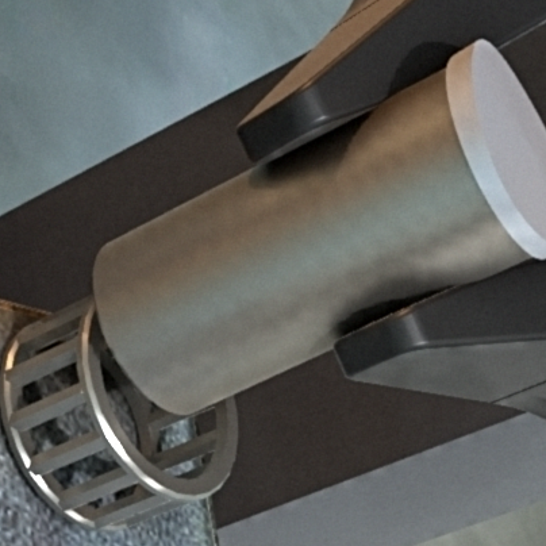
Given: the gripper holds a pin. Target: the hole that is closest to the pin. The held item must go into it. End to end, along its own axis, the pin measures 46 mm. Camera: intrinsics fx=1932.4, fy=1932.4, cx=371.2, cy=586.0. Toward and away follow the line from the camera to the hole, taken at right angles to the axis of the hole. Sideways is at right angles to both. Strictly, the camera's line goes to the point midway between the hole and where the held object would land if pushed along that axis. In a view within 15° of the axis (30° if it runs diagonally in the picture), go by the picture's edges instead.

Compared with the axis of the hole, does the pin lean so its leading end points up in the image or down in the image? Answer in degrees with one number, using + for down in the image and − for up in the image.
1
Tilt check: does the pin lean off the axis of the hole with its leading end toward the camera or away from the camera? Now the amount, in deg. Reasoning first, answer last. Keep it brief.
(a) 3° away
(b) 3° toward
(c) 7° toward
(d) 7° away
If it were straight, the pin would be seen about 55° from end-on
It's seen about 62° from end-on
Its tail end leans 62 - 55 = 7° away from the camera, so its leading end points toward the camera
Final answer: c
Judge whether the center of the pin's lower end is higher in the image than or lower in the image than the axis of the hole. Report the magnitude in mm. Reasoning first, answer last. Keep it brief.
Leading end at [148, 329], hole at [165, 389]
Gap along the axis ≈ 2.0 mm
Pushed straight in, it lands at [134, 336]
Its miss has a component of 61.1 px up in the image
Scale that way ≈ 9.45 px/mm
Offset = 61.1 / 9.45 = 6.5 mm
Final answer: Higher, 6.5 mm
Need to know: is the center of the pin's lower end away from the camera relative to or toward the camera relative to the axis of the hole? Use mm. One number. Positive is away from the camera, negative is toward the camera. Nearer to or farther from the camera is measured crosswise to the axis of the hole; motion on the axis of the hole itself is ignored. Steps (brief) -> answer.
Leading end at [148, 329], hole at [165, 389]
Gap along the axis ≈ 2.0 mm
Pushed straight in, it lands at [134, 336]
Its miss has a component of 6.3 px toward the camera
Scale that way ≈ 5.47 px/mm
Offset = 6.3 / 5.47 = 1.2 mm
Final answer: -1.2
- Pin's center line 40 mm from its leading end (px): [475, 170]
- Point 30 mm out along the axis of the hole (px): [391, 290]
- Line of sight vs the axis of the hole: 54°
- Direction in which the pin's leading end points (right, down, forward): [-0.84, 0.33, 0.42]
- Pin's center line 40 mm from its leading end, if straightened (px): [460, 185]
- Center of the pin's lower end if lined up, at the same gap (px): [179, 383]
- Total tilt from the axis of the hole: 8°
